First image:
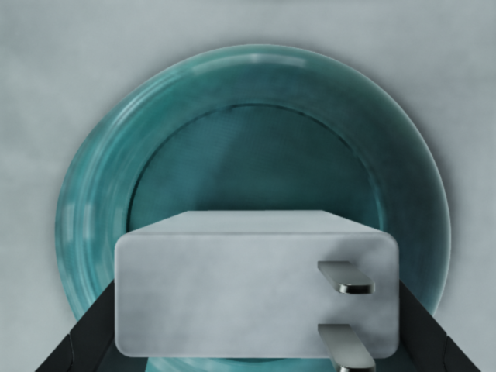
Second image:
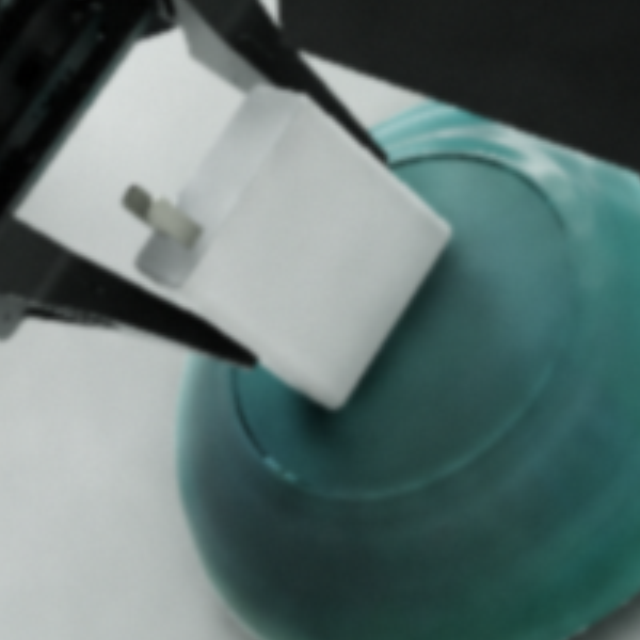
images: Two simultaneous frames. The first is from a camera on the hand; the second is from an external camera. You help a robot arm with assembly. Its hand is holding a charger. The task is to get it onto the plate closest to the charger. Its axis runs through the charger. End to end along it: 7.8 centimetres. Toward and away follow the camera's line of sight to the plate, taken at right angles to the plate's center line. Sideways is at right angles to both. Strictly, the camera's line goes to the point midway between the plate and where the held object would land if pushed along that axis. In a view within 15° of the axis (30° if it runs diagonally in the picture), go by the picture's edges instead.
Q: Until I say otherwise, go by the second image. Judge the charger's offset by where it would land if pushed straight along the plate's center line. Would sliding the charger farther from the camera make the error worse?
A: Yes
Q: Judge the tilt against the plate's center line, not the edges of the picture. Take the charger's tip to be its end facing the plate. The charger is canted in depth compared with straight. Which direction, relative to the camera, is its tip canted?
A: Toward the camera
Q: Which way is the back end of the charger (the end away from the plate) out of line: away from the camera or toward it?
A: Away from the camera
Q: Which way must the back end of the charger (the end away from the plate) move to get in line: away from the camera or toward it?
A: Toward it
